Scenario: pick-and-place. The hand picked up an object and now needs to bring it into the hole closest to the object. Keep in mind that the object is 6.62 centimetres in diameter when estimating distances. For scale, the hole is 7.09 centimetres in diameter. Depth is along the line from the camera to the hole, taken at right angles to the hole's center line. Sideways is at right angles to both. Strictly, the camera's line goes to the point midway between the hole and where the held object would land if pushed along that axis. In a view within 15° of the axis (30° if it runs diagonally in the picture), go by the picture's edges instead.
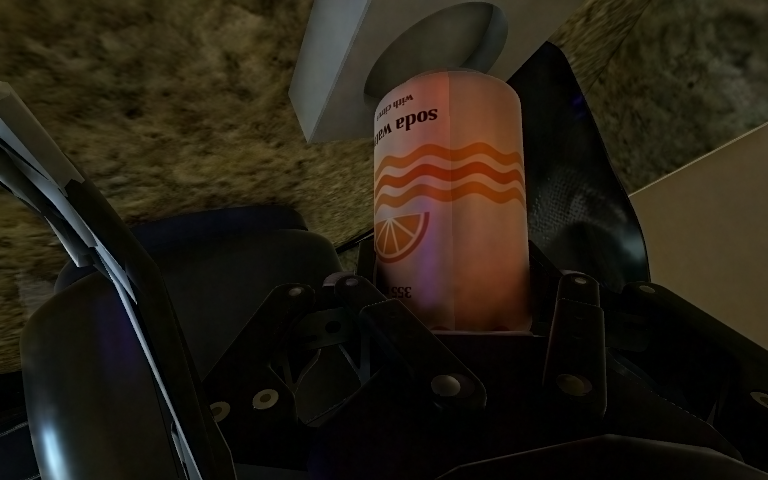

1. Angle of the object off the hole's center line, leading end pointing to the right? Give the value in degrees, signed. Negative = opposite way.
22.3

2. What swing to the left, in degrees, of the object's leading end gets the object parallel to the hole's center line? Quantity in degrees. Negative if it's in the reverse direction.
22.3

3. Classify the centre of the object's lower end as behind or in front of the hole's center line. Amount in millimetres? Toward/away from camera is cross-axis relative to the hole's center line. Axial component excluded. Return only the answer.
behind, 5.1 mm

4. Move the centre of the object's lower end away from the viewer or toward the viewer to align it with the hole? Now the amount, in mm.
toward, 5.1 mm
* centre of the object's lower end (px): x=444, y=96
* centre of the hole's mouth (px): x=434, y=72
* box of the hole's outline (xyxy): [363, 2, 507, 121]
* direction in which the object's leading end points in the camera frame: [0.00, -0.99, 0.13]
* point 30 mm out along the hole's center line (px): x=462, y=126
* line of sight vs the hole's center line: 59.1°
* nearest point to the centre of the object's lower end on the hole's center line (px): x=443, y=90
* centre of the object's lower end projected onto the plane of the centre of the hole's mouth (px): x=435, y=78
